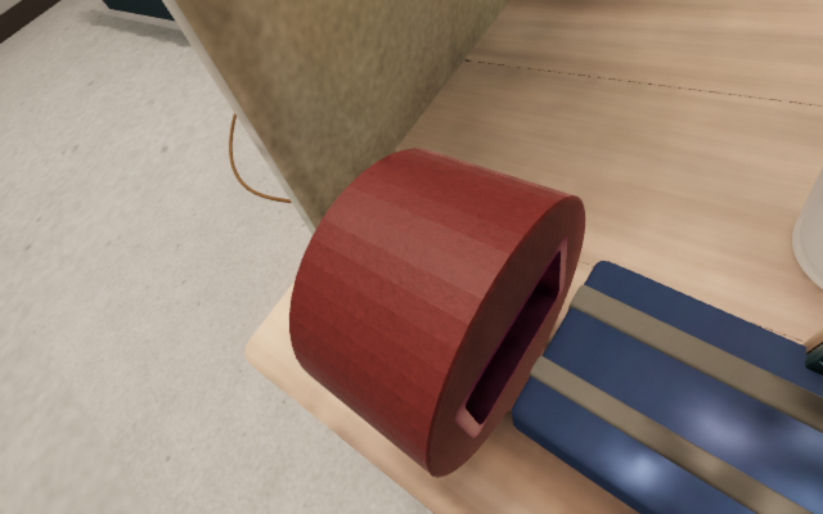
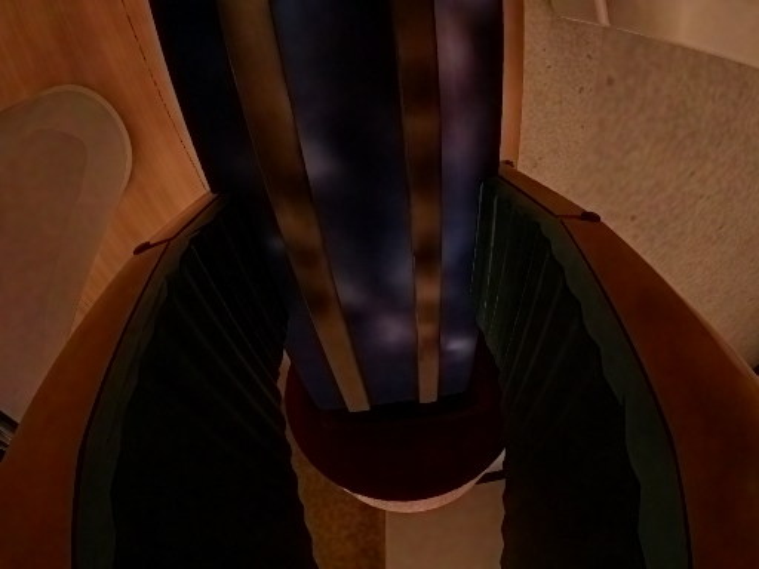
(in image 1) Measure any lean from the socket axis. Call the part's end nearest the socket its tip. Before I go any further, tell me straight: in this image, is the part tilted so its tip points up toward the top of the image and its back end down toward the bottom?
Yes
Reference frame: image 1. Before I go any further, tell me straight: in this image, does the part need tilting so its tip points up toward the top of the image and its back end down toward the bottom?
No
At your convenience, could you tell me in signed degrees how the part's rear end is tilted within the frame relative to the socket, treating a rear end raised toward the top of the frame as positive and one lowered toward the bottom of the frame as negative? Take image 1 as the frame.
-2°
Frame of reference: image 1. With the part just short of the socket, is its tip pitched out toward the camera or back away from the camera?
Out toward the camera
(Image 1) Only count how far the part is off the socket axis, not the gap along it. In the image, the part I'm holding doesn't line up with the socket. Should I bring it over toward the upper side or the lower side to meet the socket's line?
lower
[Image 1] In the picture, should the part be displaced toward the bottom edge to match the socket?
Yes
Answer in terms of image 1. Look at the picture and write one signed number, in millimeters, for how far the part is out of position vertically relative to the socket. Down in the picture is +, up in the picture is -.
-4.3 mm
